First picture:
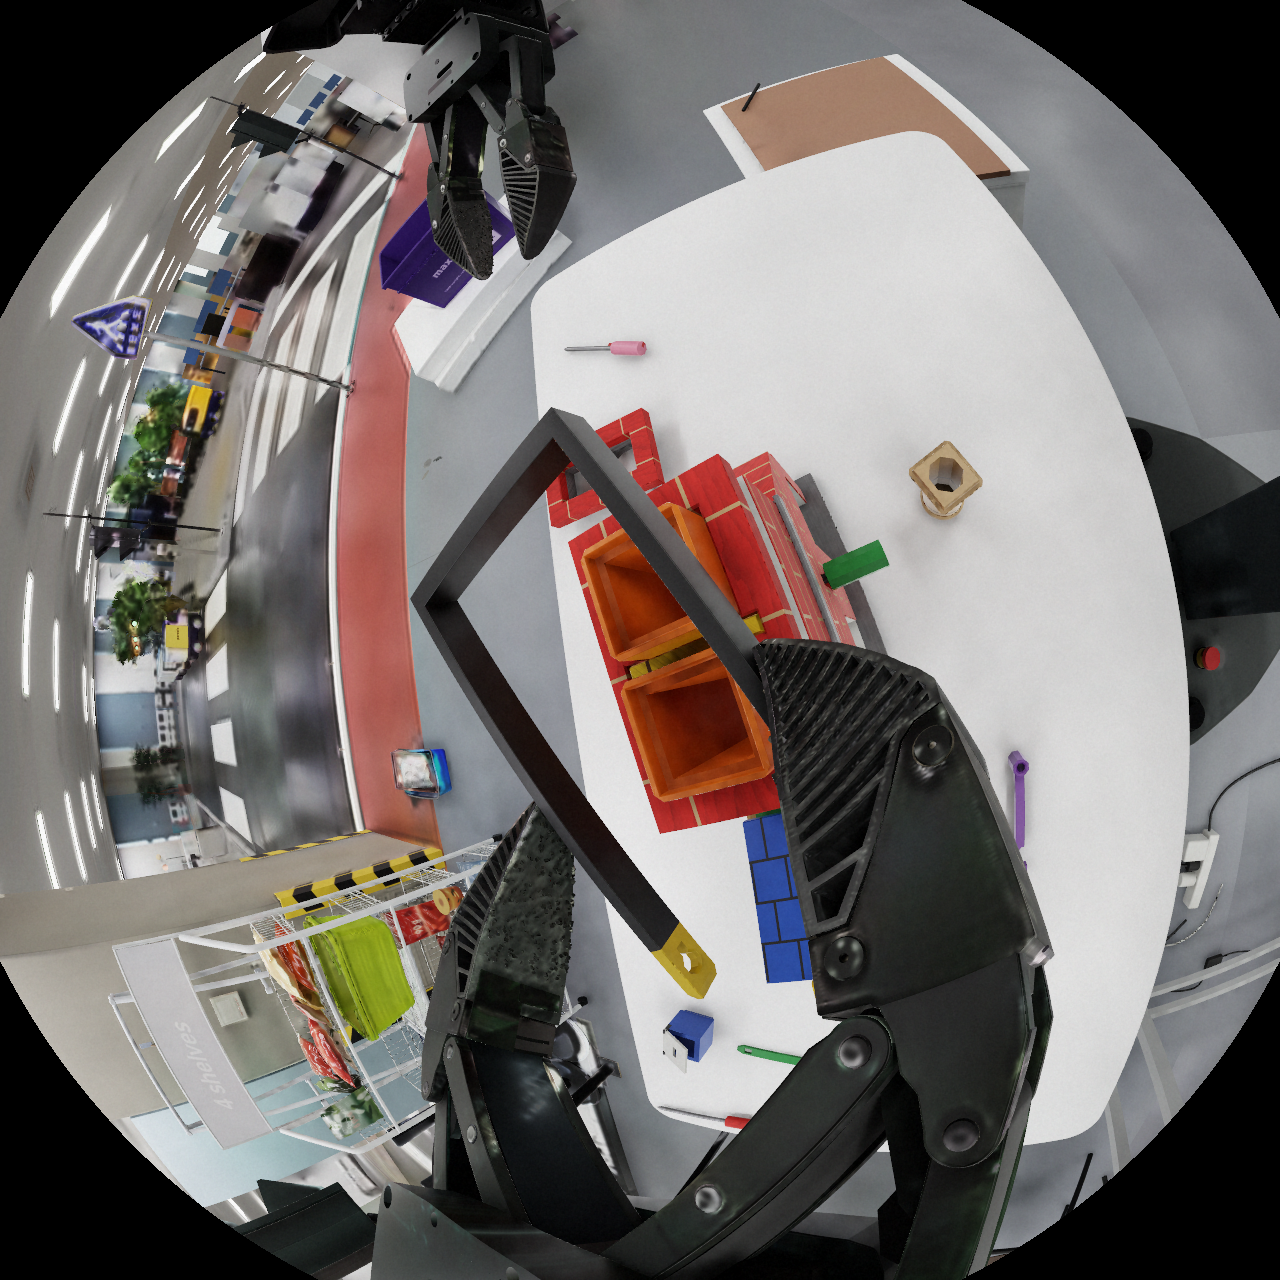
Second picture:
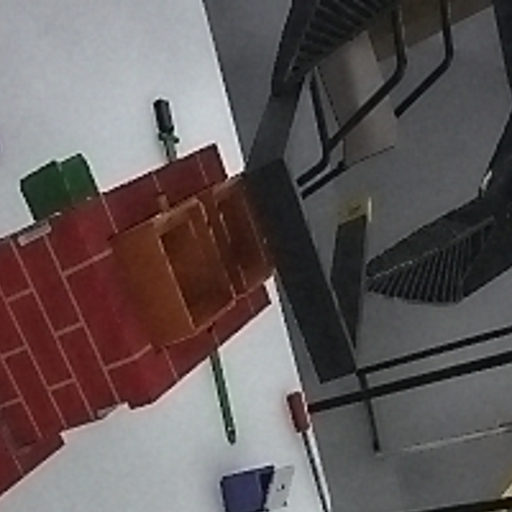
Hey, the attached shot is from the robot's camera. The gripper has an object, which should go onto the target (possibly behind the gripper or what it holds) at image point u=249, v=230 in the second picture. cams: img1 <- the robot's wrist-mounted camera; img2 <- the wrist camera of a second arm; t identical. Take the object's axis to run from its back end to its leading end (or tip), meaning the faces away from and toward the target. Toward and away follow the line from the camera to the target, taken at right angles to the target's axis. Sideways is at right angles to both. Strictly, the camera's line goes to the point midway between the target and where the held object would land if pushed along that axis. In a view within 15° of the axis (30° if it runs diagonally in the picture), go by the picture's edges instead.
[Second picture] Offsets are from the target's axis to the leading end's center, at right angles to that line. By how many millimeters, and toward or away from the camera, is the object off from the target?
0.8 mm toward the camera.
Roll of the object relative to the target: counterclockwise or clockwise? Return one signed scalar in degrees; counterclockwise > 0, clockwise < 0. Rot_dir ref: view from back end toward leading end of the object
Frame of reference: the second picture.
13
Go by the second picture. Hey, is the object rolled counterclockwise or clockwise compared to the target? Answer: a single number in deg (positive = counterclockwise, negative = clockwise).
13
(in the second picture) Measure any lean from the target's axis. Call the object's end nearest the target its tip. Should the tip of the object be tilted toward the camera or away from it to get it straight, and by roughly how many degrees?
Away from the camera, 11°
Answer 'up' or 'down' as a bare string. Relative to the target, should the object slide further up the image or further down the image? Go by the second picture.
down
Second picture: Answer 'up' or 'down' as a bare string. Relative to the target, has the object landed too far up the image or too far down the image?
up
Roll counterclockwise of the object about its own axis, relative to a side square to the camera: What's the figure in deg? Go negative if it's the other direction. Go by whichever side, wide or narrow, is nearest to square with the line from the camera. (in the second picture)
17
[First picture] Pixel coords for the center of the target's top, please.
(690, 728)
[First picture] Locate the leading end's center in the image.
(656, 738)
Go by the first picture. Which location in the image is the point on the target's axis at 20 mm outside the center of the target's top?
(659, 739)
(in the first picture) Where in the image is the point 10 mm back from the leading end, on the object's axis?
(638, 752)
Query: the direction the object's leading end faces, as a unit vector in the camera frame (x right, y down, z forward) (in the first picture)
[0.46, -0.19, 0.87]
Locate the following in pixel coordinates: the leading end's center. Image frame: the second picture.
(302, 199)
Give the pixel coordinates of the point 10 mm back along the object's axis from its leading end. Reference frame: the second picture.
(327, 189)
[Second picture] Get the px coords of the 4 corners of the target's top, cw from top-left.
(209, 188), (251, 165), (285, 267), (247, 296)
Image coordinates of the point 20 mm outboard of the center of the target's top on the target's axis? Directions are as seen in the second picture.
(292, 211)
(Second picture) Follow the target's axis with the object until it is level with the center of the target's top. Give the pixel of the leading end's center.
(246, 224)
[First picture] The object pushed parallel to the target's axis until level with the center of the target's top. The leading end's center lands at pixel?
(697, 723)
